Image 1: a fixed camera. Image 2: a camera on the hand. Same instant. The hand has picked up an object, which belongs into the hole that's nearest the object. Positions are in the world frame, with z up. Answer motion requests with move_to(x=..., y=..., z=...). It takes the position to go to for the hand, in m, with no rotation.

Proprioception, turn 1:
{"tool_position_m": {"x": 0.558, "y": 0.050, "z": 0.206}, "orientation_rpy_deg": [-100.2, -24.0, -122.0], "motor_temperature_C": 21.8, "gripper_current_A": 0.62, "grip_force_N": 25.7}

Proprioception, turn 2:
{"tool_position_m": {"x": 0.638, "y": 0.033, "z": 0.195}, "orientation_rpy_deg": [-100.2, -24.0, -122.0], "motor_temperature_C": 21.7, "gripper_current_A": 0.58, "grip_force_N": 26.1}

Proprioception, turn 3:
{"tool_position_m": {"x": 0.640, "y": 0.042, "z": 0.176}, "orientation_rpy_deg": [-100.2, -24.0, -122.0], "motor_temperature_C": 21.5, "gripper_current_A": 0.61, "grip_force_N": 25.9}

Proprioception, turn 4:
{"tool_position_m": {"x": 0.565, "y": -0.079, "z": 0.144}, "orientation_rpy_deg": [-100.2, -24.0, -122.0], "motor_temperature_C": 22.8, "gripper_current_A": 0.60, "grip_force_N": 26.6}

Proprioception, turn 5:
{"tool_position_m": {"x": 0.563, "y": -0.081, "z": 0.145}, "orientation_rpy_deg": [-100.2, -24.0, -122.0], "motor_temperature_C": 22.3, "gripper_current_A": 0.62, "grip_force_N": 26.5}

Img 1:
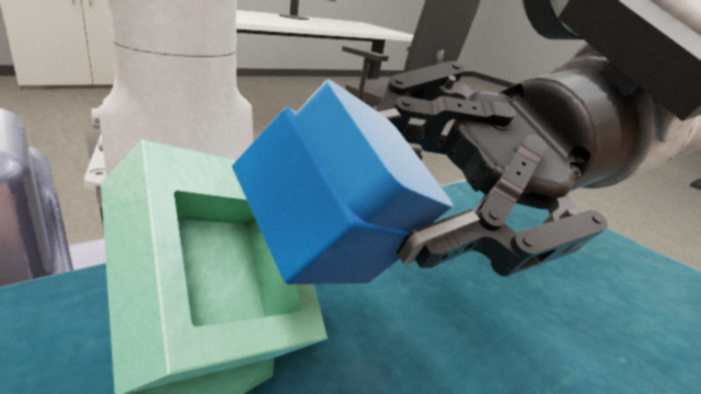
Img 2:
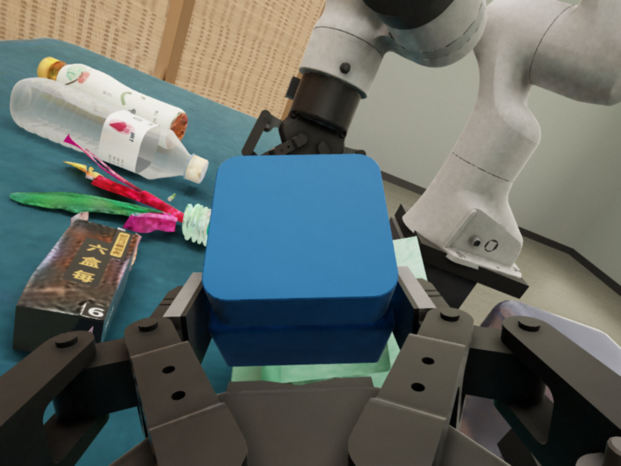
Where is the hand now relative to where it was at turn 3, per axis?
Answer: {"x": -0.077, "y": -0.123, "z": -0.031}
